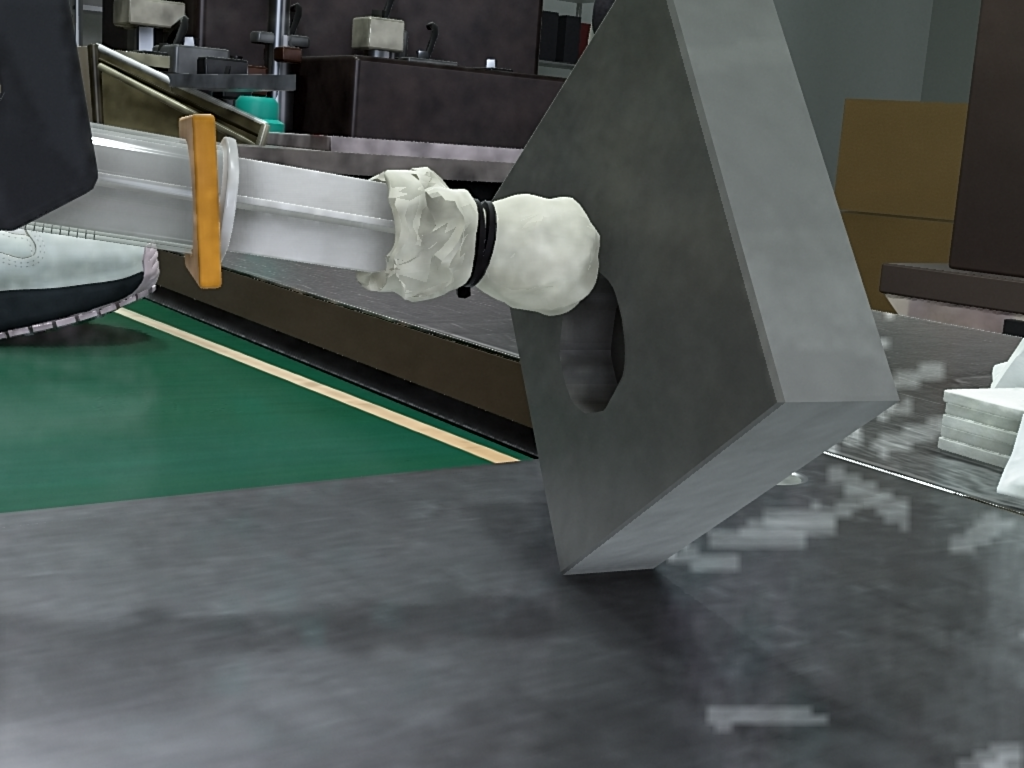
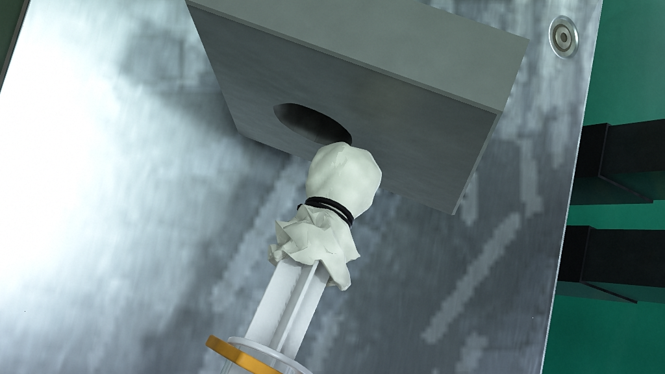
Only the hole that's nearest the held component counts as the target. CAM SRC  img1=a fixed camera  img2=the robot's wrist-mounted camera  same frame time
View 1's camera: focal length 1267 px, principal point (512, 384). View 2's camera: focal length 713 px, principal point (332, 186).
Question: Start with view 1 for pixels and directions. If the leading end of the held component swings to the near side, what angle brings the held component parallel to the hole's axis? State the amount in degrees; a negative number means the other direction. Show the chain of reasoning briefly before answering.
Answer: If it were straight, the held component would be seen about 64° from end-on
It's seen about 67° from end-on
Its back end leans 67 - 64 = 3° to the far side, so its leading end points to the near side
So: -3
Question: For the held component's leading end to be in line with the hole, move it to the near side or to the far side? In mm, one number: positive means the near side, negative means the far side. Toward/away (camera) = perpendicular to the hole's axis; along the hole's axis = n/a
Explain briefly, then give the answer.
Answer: View 1: leading end at (591, 263), hole at (590, 344)
View 2: leading end at (356, 153), hole at (313, 126)
Let g be the gap along the axis, d the offset away from view 1's camera, and s the offset downward in view 1
s ≈ -13.4 mm
In view 1 it looks 0.0 mm out along the axis: 0.9 g + 0.44 d + 0.02 s = 0.0
In view 2 it looks 13.7 mm across the axis (right is positive): -0.96 d - 0.28 s = 13.7
Solving: g = 5.4 mm, d = -10.4 mm
So: -10.4
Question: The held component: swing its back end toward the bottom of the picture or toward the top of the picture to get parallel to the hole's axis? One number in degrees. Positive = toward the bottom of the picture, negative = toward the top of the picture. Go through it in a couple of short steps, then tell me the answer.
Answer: Leading end at (591, 263)
50 mm back along its center line: (284, 214)
If it were straight, that would be at (285, 253)
The difference has a component of 40.5 px toward the top of the picture
At about 6.81 px/mm, that's 40.5 / 6.81 = 5.9 mm
Its back end leans asin(5.9 / 50) = 7° that way, so its leading end points toward the bottom of the picture
So: 7
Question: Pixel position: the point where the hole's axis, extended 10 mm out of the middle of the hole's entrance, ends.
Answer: (537, 343)
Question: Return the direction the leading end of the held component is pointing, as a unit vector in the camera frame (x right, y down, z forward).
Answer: [0.93, 0.11, 0.34]
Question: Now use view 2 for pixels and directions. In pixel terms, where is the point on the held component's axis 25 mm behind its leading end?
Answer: (321, 232)
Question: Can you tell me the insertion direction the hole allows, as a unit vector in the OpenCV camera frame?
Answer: [0.38, -0.88, 0.28]
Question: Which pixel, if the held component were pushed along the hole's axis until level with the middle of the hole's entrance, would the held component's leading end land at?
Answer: (363, 136)
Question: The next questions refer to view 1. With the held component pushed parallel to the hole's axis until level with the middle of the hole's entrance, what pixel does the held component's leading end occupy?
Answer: (620, 264)
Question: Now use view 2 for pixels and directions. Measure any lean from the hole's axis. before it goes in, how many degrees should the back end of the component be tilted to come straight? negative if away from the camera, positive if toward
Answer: -7°
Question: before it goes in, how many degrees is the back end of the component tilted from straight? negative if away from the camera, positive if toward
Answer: +7°
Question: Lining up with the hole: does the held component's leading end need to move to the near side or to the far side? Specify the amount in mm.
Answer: 9.4 mm to the far side
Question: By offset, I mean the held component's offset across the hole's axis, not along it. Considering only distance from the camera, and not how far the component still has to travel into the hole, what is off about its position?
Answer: It is too close to the camera
